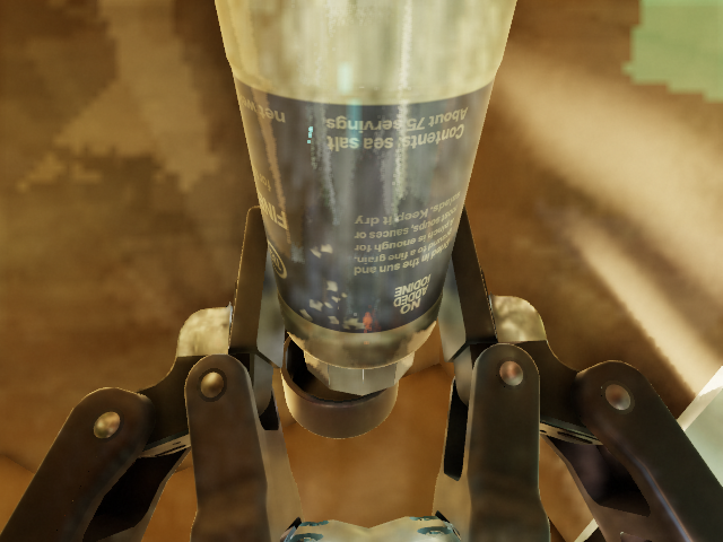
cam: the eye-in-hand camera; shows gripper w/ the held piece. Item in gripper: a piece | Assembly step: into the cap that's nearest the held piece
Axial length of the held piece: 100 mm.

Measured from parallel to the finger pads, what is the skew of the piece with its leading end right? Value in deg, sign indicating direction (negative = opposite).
-2
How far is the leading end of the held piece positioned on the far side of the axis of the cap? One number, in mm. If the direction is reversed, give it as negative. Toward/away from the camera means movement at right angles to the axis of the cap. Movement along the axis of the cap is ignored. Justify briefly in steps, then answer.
Leading end at (358, 341), cap at (340, 352)
Gap along the axis ≈ 9.6 mm
Pushed straight in, it lands at (358, 360)
Its miss has a component of 8.8 px closer to the camera
Scale that way ≈ 2.18 px/mm
Offset = 8.8 / 2.18 = 4.0 mm
=> -4.0
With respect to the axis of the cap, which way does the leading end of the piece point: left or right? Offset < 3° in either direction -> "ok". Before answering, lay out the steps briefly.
Leading end at (358, 341)
50 mm back along its center line: (360, 218)
If it were straight, that would be at (359, 204)
The difference has a component of 0.7 px left
At about 4.06 px/mm, that's 0.7 / 4.06 = 0.2 mm
Its rear end leans asin(0.2 / 50) = 0° that way
=> ok
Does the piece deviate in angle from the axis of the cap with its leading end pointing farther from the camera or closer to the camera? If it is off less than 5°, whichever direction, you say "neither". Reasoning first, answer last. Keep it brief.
If it were straight, the piece would be seen about 43° from end-on
It's seen about 35° from end-on
Its rear end leans 43 - 35 = 8° closer to the camera, so its leading end points farther from the camera
=> Farther
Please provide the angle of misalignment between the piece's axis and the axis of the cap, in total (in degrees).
8°
